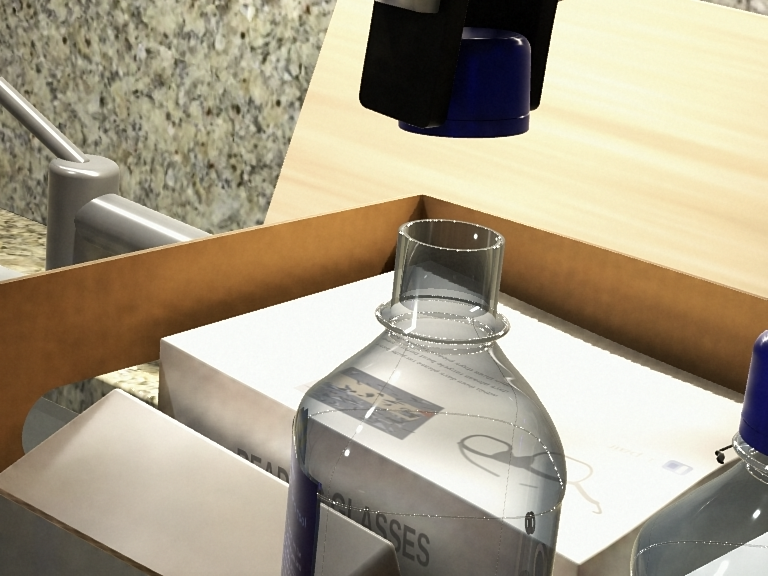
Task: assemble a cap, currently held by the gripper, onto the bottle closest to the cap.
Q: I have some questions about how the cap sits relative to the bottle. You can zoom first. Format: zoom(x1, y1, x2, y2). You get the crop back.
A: zoom(320, 0, 720, 400)
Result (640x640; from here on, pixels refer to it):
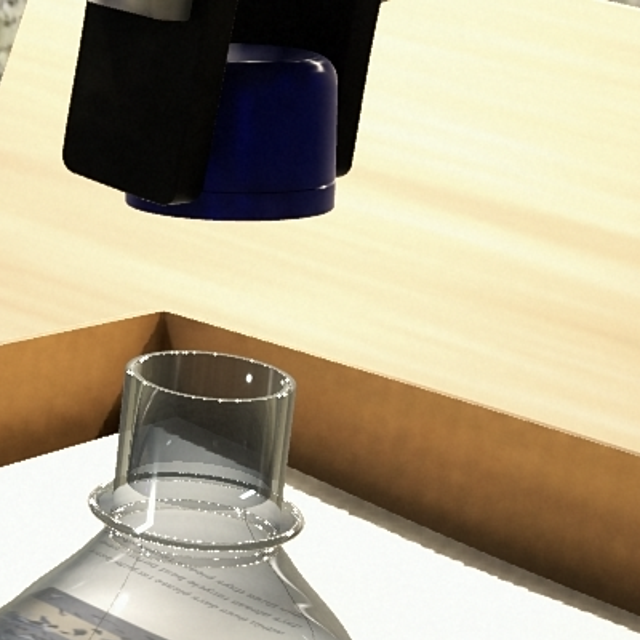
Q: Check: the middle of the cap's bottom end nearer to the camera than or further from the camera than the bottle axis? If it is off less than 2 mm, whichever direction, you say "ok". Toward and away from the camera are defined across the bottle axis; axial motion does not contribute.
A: Further
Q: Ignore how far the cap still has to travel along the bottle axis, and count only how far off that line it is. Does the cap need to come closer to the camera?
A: Yes.
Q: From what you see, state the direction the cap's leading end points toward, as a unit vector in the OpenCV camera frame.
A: [-0.02, 0.97, 0.23]
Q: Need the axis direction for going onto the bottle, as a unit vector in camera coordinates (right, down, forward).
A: [-0.10, 0.94, 0.31]
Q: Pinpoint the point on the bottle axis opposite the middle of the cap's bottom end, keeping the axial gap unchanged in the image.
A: (229, 211)
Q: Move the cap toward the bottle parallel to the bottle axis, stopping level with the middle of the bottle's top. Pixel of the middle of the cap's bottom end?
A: (211, 368)
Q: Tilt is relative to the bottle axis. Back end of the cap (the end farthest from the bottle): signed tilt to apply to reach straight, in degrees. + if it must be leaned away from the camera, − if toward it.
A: -5.0°
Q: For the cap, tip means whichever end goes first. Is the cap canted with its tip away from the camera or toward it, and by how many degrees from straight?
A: Tip toward the camera, 5.0°
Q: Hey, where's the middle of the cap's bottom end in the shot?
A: (229, 205)
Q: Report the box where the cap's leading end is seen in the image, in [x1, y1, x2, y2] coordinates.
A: [125, 189, 334, 222]
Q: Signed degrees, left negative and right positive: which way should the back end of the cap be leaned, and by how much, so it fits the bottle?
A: +4.6°
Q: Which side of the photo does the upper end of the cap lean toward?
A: The left.
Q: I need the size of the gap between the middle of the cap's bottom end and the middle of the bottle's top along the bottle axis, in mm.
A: 24.9
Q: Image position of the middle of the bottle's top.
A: (210, 376)
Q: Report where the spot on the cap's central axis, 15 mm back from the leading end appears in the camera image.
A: (232, 102)
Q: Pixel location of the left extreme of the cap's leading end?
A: (125, 202)
